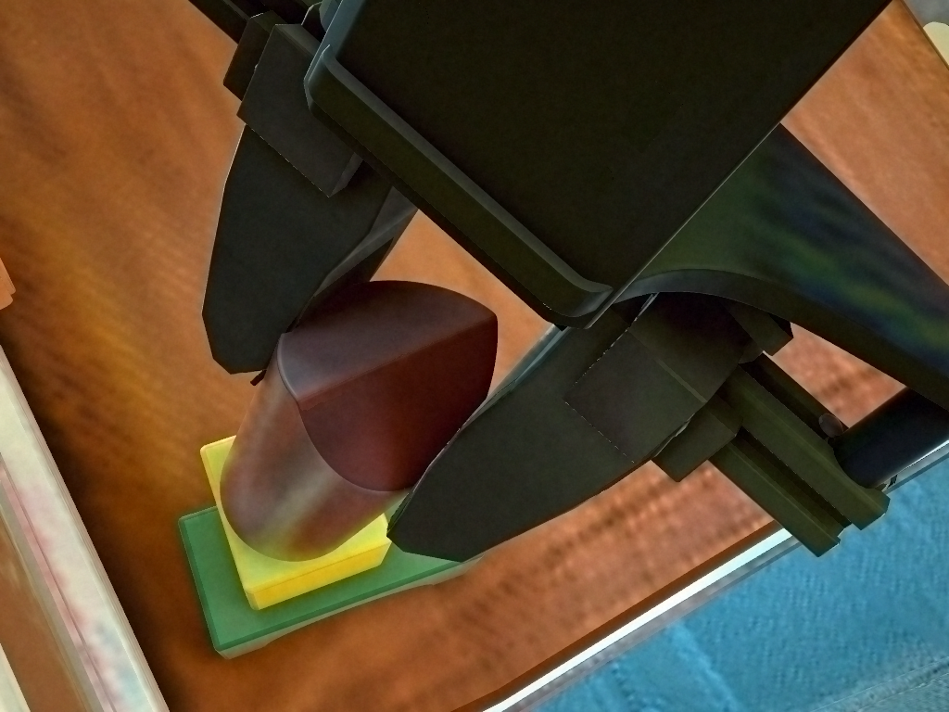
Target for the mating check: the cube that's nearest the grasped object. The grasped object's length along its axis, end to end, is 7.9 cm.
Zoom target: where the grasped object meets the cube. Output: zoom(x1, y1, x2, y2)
zoom(80, 300, 450, 670)
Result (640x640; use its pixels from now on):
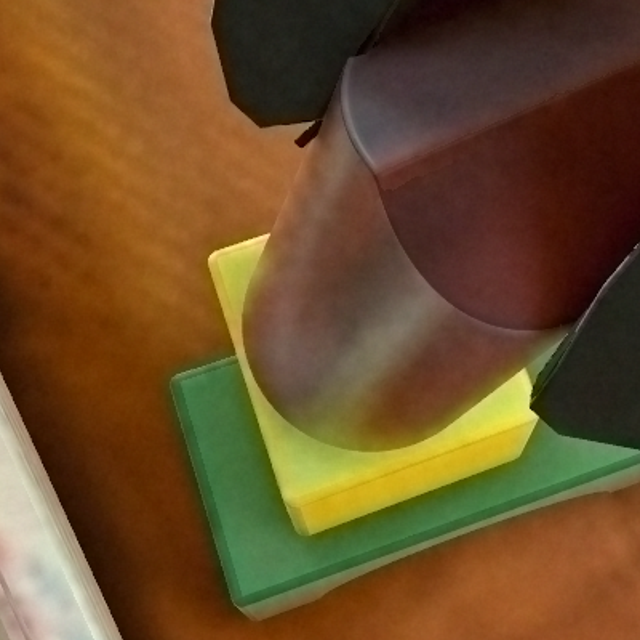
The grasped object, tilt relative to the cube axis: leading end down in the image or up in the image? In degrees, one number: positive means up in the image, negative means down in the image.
0
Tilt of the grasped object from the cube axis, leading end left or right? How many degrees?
left, 9 degrees
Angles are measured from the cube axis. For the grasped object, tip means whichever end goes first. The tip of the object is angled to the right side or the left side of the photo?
It is angled to the left side.
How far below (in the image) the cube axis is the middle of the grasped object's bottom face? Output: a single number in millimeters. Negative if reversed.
0.2
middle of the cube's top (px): (374, 334)
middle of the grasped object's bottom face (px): (371, 324)
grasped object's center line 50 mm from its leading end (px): (467, 202)
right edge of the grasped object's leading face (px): (495, 333)
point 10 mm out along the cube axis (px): (373, 314)
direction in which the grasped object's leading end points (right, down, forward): [-0.31, 0.31, 0.90]
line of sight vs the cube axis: 12 degrees
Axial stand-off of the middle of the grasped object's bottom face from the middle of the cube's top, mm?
Can't tell exactly when looking along the axis: about 0 to 14 mm. A side view would settle it.
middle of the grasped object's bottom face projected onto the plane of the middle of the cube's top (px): (371, 336)
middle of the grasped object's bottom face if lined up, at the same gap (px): (374, 323)
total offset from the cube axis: 0.4 mm
